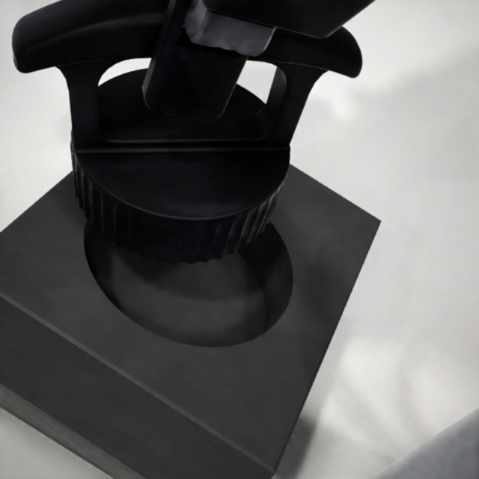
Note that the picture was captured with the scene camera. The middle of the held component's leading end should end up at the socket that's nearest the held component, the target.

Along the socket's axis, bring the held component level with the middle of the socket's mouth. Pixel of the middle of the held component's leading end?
(170,199)

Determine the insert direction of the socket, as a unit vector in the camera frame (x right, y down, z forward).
[-0.36, 0.61, 0.71]

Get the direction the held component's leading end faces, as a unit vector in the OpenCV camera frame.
[-0.18, 0.61, 0.77]

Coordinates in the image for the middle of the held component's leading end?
(177,183)

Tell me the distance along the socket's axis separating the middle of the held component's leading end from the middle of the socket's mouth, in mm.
8

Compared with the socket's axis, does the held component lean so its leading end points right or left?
Right

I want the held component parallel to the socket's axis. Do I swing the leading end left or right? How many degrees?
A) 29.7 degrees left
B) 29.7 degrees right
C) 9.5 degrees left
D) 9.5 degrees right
C

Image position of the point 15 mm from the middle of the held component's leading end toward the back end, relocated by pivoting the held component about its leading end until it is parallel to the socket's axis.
(190,152)

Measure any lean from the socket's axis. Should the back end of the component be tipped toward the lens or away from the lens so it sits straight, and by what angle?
Away from the lens, 5.3°

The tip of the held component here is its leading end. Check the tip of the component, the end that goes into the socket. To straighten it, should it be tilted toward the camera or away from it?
Toward the camera

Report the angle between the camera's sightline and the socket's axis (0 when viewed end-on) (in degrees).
42.2

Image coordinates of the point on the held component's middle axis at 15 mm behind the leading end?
(181,151)

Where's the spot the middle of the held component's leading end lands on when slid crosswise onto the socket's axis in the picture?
(202,234)

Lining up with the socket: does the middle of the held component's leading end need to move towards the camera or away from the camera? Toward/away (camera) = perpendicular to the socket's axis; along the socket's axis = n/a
Towards

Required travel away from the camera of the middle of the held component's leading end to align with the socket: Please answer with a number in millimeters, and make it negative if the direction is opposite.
-17

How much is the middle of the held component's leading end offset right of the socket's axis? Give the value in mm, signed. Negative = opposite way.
-15
